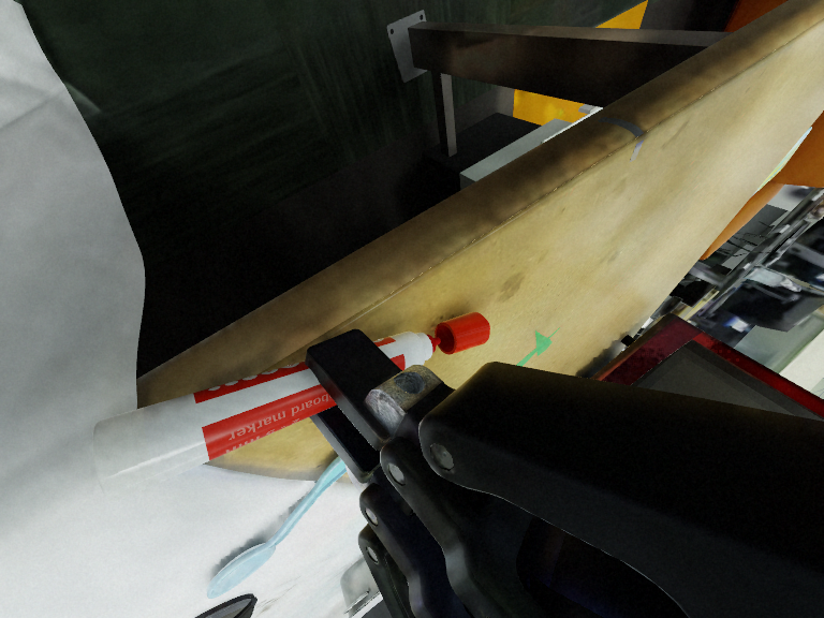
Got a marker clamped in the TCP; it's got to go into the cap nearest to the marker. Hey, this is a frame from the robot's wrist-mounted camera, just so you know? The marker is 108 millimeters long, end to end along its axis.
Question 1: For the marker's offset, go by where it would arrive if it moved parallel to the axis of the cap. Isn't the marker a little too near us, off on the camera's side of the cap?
Yes

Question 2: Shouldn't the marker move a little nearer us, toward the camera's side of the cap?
No

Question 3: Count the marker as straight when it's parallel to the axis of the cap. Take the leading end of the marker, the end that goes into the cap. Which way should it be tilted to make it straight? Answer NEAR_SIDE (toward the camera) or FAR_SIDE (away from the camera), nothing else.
NEAR_SIDE

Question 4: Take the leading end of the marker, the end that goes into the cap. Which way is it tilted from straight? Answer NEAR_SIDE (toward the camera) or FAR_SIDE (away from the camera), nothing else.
FAR_SIDE
